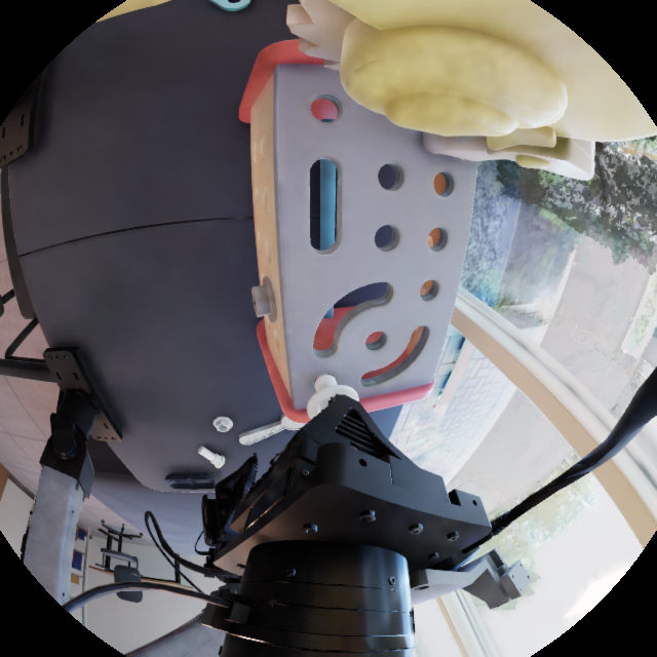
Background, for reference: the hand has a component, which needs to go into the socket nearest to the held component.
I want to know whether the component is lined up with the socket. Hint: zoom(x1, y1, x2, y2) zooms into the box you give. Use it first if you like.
zoom(260, 350, 370, 460)
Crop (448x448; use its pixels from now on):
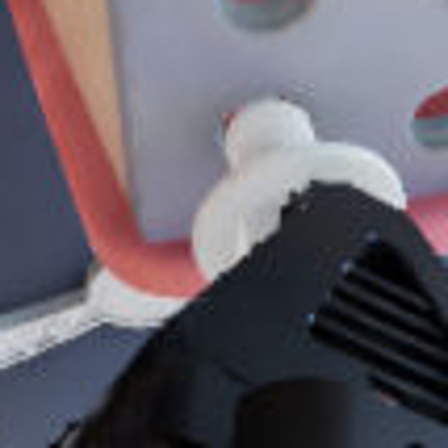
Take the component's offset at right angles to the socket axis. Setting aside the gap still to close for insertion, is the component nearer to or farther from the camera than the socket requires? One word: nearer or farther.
nearer
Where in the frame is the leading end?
[263, 126]
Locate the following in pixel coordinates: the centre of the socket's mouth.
[263, 131]
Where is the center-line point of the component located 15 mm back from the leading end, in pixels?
[285, 186]
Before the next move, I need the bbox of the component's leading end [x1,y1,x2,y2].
[225, 96, 301, 155]
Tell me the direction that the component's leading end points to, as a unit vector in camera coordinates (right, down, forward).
[-0.24, -0.51, 0.83]
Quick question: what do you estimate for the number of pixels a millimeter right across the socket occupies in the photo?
5.7
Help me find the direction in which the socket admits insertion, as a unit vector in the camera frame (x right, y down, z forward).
[-0.25, -0.52, 0.82]
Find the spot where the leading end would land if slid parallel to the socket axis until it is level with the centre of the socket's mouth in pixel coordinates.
[263, 124]
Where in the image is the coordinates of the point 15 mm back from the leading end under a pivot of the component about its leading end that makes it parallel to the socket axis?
[285, 187]
